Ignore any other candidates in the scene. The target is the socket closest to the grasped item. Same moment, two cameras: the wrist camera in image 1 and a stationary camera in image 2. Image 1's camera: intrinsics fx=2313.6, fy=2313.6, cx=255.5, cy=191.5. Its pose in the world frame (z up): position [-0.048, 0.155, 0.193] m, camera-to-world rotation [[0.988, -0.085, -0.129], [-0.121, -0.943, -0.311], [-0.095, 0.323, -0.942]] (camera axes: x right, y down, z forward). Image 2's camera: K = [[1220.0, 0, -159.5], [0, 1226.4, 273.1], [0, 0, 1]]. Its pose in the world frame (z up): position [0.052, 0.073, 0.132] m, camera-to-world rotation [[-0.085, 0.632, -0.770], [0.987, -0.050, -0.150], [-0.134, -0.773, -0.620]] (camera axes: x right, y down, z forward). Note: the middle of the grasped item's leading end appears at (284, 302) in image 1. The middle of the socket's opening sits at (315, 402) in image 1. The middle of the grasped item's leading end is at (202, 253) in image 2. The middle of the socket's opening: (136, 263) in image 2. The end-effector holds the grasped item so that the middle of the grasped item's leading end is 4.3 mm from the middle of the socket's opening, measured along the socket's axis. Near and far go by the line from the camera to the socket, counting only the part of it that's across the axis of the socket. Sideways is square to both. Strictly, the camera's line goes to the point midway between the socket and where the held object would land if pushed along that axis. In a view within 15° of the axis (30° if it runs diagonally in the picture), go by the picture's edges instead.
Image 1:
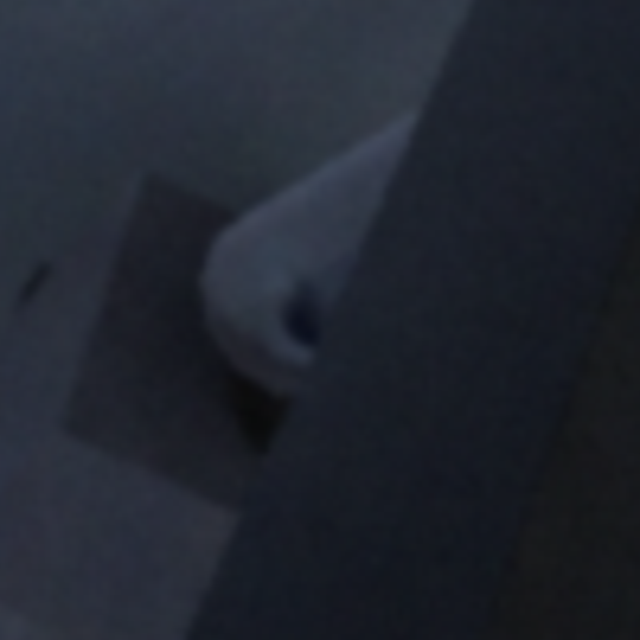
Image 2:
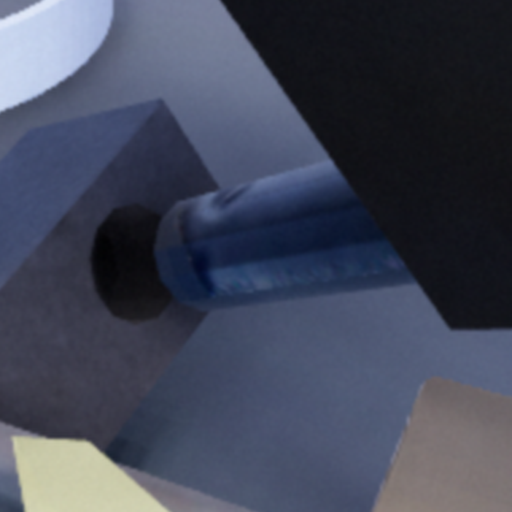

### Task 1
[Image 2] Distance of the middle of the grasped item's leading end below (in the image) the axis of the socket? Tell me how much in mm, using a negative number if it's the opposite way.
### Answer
-0.6
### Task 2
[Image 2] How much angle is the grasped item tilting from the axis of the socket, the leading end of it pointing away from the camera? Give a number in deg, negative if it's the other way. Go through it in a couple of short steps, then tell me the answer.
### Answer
Leading end at (202, 253)
20 mm back along its center line: (317, 230)
If it were straight, that would be at (342, 242)
The difference has a component of 21.3 px towards the camera
At about 6.07 px/mm, that's 21.3 / 6.07 = 3.5 mm
Its rear end leans asin(3.5 / 20) = 10° that way, so its leading end points away from the camera
Answer: 10
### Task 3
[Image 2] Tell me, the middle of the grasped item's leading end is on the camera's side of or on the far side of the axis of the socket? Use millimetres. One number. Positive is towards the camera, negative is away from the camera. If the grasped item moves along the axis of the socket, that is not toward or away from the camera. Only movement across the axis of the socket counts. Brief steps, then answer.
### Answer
Image 2: leading end at (202, 253), socket at (136, 263)
Image 1: leading end at (284, 302), socket at (315, 402)
Let g be the gap along the axis, d the offset away from image 2's camera, and s the offset downward in image 2
s ≈ -0.6 mm
In image 2 it looks 8.0 mm out along the axis: 0.7 g + 0.72 d = 8.0
In image 1 it looks -7.0 mm across the axis (down is positive): -0.99 d + 0.15 s = -7.0
Solving: g = 4.2 mm, d = 7.0 mm
Answer: -7.0
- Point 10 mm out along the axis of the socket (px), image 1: (382, 344)
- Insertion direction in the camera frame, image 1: [-0.46, 0.48, 0.75]
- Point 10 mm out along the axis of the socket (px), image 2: (197, 259)
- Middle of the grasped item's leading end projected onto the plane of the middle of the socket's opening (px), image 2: (176, 255)
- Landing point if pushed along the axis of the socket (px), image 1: (257, 328)
